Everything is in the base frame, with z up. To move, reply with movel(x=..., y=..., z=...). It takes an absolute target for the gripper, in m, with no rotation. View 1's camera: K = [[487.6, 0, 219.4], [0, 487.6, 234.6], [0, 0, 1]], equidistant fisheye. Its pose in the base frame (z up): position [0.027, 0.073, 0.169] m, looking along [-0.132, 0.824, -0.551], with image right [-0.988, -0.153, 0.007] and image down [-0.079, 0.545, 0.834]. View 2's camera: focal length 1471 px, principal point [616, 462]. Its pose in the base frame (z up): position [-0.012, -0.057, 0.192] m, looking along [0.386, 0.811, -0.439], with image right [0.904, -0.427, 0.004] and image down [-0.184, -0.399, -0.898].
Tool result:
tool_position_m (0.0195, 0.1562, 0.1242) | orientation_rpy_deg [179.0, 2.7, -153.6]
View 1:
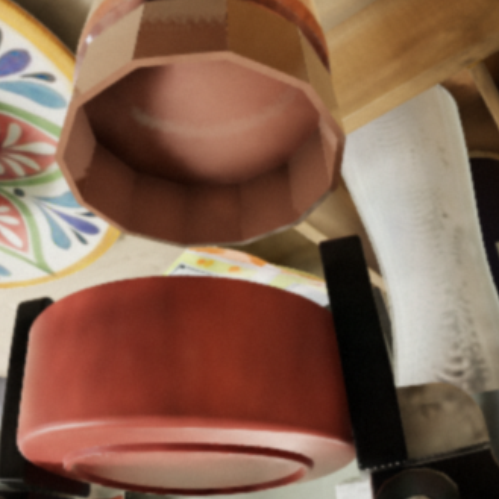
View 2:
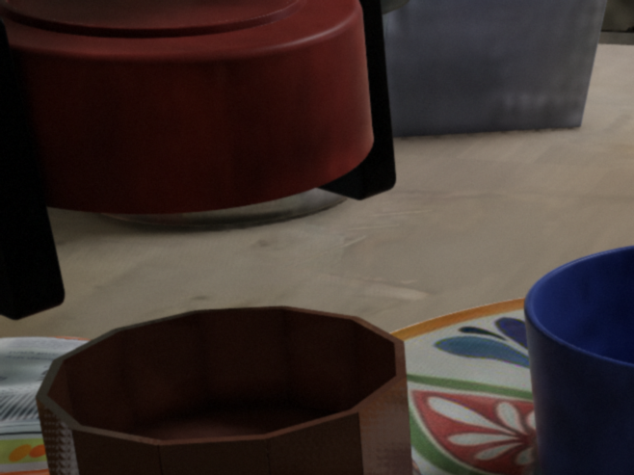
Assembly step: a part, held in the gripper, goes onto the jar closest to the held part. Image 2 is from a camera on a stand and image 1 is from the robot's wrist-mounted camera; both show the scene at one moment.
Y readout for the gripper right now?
0.1562 m

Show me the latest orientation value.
[179.0, 2.7, -153.6]
